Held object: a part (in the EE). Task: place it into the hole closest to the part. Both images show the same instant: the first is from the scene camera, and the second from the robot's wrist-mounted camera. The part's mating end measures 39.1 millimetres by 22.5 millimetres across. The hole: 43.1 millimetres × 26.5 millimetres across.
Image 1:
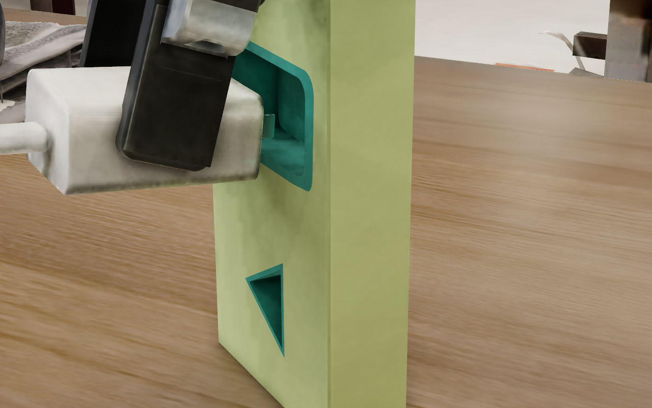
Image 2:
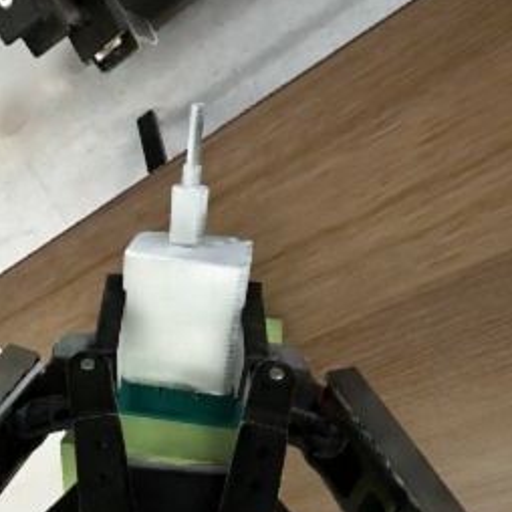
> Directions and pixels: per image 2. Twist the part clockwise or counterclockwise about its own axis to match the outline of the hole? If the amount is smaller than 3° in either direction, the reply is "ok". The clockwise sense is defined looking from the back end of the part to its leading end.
ok
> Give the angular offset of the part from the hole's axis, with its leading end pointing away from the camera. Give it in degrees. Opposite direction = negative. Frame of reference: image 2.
5
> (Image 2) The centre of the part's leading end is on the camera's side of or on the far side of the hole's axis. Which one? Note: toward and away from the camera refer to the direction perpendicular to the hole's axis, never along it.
Far side
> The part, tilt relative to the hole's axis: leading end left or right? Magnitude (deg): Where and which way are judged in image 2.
1° left
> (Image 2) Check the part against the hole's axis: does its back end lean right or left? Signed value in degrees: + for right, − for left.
1
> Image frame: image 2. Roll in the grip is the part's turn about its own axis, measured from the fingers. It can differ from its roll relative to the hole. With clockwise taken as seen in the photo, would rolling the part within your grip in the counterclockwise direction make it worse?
No
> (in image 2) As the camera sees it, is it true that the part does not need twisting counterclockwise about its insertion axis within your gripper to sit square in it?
No
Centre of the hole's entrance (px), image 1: (266, 109)
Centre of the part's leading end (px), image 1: (264, 119)
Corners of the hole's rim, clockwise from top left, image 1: (230, 40), (304, 77), (305, 182), (233, 135)
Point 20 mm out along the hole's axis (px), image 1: (194, 120)
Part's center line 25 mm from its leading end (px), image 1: (171, 124)
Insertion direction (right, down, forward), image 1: [0.88, -0.17, 0.45]
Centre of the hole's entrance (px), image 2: (178, 397)
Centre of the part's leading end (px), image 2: (178, 392)
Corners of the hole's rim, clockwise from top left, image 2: (129, 375), (238, 386), (234, 424), (112, 410)
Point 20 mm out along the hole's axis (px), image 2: (180, 348)
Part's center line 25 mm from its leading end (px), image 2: (182, 333)
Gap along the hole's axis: 0.9 mm
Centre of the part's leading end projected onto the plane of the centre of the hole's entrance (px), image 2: (178, 394)
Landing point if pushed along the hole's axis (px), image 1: (267, 118)
